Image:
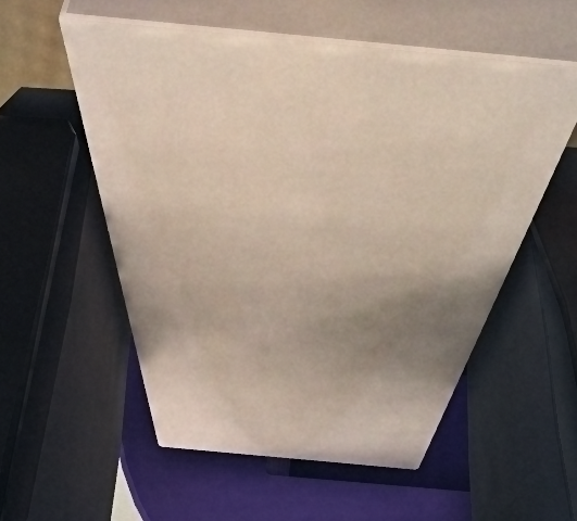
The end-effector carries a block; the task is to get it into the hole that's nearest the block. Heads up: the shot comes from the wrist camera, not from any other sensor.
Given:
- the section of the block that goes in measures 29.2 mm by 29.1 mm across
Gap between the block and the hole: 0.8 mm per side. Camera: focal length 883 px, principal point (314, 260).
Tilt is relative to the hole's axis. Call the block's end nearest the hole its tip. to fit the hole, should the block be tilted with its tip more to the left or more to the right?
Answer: right
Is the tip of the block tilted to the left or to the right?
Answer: The tip is tilted to the left.
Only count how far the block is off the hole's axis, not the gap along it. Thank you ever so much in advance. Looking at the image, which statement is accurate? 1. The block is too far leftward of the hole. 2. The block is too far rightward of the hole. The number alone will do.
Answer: 1
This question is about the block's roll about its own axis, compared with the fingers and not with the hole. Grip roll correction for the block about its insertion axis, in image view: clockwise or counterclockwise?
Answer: counterclockwise
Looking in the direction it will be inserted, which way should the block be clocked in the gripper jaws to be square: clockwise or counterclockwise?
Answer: Counterclockwise
